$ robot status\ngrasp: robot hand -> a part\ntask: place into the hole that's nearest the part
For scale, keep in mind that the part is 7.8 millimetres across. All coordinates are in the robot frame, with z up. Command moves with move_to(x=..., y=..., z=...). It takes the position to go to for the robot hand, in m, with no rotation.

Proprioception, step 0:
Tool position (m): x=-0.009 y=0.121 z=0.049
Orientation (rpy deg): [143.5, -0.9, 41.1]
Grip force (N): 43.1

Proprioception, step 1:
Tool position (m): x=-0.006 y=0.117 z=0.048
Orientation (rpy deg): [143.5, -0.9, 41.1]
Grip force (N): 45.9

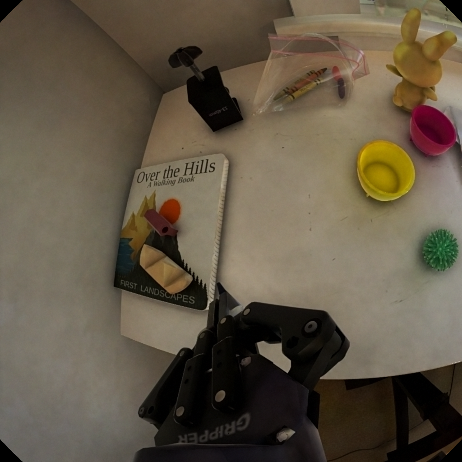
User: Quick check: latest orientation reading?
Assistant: [143.5, -0.9, 41.1]
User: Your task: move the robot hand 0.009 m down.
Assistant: move_to(x=-0.006, y=0.117, z=0.039)
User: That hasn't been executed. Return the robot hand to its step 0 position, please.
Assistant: move_to(x=-0.009, y=0.121, z=0.049)
